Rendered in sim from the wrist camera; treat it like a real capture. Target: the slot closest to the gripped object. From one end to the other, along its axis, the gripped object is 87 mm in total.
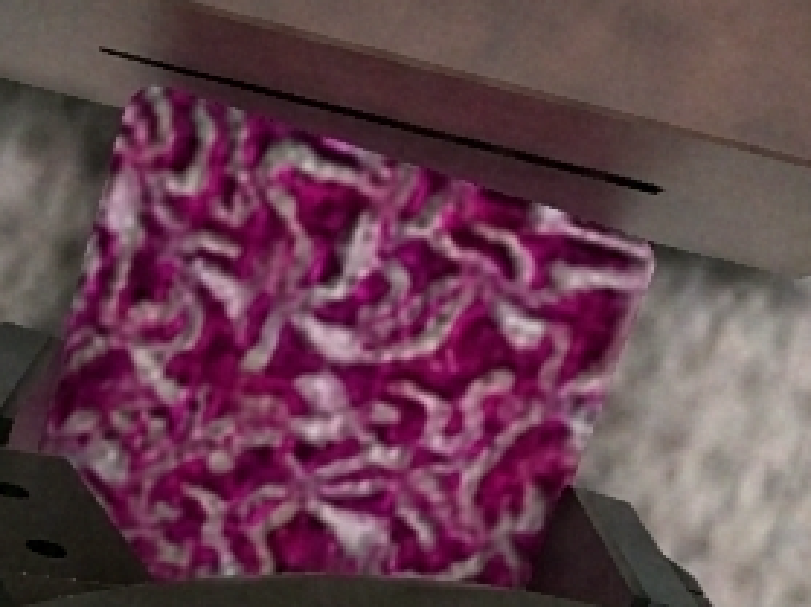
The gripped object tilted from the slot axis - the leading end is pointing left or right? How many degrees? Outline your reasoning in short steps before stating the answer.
Leading end at [402, 161]
30 mm back along its center line: [315, 430]
If it were straight, that would be at [334, 445]
The difference has a component of 21.6 px left
At about 9.63 px/mm, that's 21.6 / 9.63 = 2.2 mm
Its tail end leans asin(2.2 / 30) = 4° that way, so its leading end points right
=> right, 4°
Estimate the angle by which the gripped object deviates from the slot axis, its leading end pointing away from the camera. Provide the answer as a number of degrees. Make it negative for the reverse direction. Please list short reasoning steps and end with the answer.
If it were straight, the gripped object would be seen about 78° from end-on
It's seen about 95° from end-on
Its tail end leans 95 - 78 = 17° away from the camera, so its leading end points towards the camera
=> -17
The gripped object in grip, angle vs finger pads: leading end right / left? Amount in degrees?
0°
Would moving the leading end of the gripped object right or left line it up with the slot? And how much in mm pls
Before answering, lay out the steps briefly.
Leading end at [402, 161], slot at [383, 120]
Gap along the axis ≈ 3.7 mm
Pushed straight in, it lands at [410, 126]
Its miss has a component of 27.4 px right
Scale that way ≈ 9.74 px/mm
Offset = 27.4 / 9.74 = 2.8 mm
=> left, 2.8 mm
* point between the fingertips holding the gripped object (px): [291, 506]
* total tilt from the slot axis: 17°
